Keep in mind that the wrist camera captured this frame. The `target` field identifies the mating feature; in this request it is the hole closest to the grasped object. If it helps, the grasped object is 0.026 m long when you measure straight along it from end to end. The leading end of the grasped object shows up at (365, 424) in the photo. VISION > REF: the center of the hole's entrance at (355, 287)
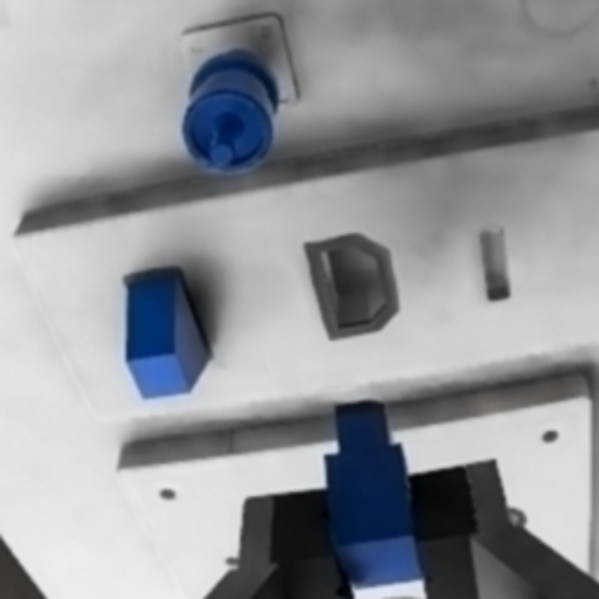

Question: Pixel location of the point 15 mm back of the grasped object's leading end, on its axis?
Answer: (375, 503)
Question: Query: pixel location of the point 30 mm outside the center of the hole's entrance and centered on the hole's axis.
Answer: (363, 396)
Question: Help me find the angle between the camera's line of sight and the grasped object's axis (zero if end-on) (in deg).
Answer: 60
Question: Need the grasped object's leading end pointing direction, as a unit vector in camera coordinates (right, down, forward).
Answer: [-0.10, -0.73, 0.68]
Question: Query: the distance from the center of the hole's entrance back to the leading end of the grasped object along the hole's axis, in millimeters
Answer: 27
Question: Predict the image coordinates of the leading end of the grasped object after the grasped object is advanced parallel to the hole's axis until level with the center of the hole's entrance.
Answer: (358, 326)
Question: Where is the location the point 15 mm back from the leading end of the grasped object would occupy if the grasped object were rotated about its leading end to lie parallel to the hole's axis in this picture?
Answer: (370, 490)
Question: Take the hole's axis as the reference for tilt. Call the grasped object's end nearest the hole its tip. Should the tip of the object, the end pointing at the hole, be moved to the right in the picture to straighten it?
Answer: Yes
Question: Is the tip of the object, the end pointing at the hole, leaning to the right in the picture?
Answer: No
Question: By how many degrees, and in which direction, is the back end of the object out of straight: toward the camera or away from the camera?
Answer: 15°, away from the camera
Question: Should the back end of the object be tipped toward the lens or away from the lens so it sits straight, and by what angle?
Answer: Toward the lens, 15°
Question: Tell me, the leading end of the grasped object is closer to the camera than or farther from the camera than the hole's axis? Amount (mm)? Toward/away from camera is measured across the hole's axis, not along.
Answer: 9 mm farther
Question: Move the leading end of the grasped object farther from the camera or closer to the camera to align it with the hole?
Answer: closer
